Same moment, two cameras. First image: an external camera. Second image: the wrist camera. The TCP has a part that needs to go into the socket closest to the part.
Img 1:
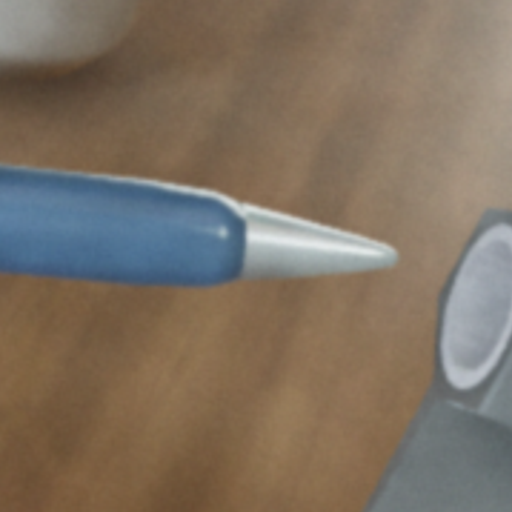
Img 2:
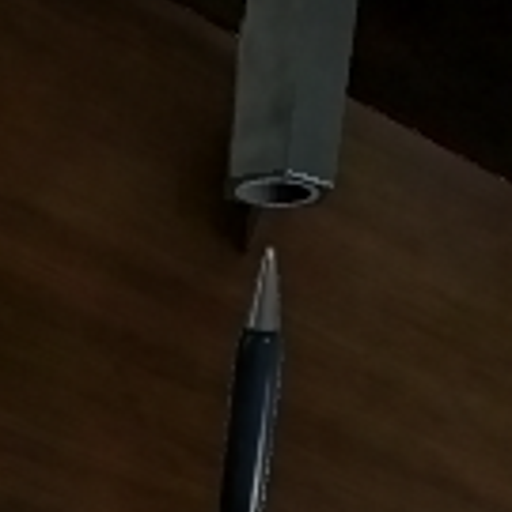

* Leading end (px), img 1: [398, 257]
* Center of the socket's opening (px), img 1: [481, 305]
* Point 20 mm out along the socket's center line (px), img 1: [286, 236]
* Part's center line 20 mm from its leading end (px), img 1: [186, 236]
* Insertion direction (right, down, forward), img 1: [0.93, 0.34, 0.10]
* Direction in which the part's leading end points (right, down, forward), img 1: [0.99, 0.11, 0.04]
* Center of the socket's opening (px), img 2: [276, 193]
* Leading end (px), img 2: [270, 244]
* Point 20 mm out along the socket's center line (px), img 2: [264, 305]
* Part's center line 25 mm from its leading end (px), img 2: [255, 378]
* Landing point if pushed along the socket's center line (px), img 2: [276, 190]
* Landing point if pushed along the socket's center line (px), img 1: [489, 290]
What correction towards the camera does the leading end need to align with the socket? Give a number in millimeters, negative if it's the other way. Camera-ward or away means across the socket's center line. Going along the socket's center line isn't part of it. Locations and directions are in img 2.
-1.7
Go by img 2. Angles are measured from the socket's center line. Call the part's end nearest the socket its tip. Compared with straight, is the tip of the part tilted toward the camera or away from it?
The tip is tilted 14° toward the camera.
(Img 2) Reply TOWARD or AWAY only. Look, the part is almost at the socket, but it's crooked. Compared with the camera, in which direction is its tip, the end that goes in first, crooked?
TOWARD
